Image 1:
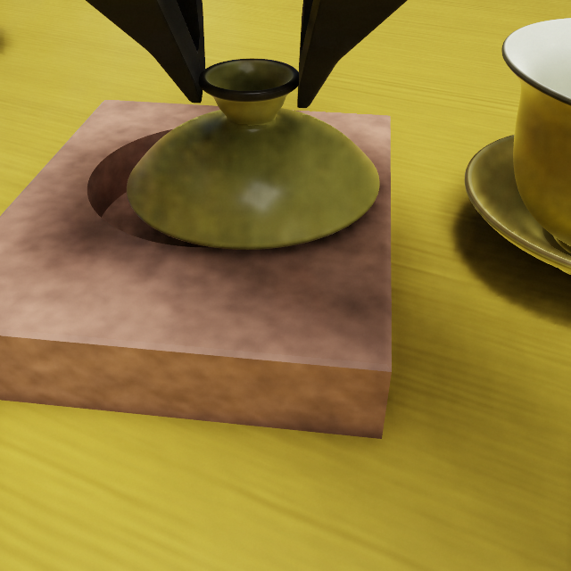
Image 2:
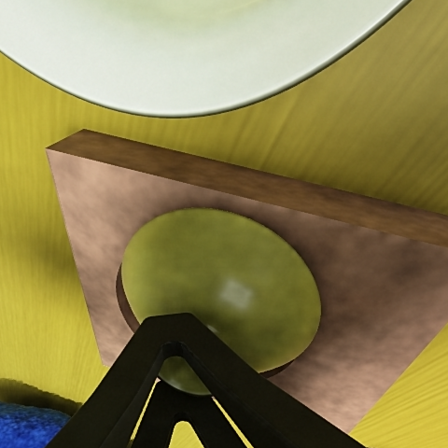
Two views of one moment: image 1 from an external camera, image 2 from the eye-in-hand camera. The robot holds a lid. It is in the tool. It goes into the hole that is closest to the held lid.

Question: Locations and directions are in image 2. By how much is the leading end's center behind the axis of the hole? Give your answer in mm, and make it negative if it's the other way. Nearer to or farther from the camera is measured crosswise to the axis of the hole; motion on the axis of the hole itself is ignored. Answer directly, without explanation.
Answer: -13

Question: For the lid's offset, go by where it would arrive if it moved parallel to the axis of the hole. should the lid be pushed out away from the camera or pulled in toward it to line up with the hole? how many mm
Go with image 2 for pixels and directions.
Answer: pushed out away from the camera, 13 mm

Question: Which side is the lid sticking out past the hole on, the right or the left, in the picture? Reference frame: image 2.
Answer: right

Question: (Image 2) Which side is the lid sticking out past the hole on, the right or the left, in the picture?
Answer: right

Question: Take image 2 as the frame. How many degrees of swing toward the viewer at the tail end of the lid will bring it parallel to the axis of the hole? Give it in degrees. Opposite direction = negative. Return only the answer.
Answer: 0.9
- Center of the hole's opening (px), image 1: (217, 176)
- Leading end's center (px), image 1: (253, 181)
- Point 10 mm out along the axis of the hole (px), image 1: (216, 146)
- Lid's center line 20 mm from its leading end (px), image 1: (251, 119)
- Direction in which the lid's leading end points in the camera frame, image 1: [0.01, 0.80, 0.60]
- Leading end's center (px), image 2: (217, 304)
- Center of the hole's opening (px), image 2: (206, 322)
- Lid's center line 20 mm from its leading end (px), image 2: (200, 342)
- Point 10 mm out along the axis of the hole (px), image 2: (198, 339)
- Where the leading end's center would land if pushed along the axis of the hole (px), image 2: (217, 302)
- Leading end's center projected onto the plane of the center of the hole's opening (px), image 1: (253, 184)

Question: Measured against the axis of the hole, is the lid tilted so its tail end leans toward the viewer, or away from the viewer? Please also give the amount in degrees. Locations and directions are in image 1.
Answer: Away, 0.3°
